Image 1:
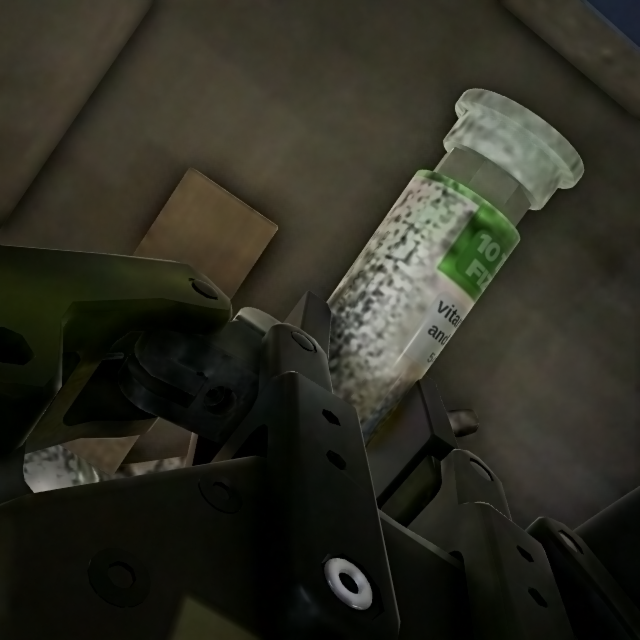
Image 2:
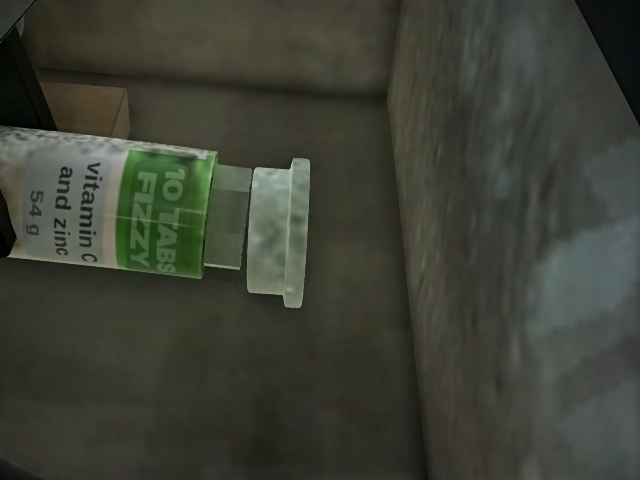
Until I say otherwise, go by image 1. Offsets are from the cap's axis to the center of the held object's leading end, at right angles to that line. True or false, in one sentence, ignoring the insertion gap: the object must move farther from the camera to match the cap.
True, it must move farther from the camera.

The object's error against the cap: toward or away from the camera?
Toward

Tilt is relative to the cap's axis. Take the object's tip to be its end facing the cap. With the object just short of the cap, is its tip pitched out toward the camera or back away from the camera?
Back away from the camera
